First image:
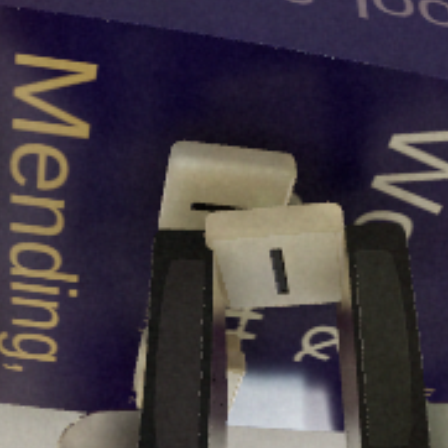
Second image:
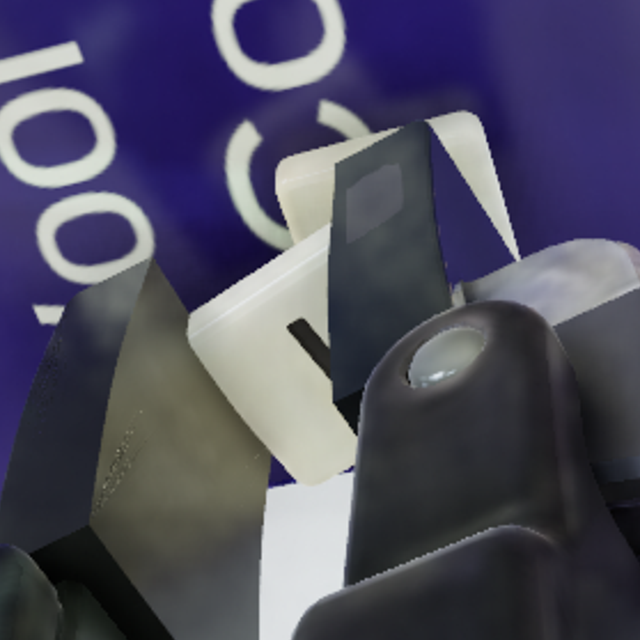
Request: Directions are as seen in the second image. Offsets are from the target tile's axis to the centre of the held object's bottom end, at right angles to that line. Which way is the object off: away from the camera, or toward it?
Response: away
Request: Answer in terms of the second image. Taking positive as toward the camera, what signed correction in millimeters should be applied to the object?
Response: +4 mm
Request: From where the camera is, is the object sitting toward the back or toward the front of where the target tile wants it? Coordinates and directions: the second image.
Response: back
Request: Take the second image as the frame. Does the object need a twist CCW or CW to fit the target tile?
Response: It needs a 19° twist CW.
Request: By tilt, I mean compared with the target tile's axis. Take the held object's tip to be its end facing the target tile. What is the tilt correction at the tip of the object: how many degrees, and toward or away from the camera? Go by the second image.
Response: 5° toward the camera
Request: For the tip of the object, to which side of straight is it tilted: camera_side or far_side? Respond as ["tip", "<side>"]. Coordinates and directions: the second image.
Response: ["tip", "far_side"]
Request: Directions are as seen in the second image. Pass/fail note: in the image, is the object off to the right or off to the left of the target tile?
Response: Off to the left
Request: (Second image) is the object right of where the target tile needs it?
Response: no
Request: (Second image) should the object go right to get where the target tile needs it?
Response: yes
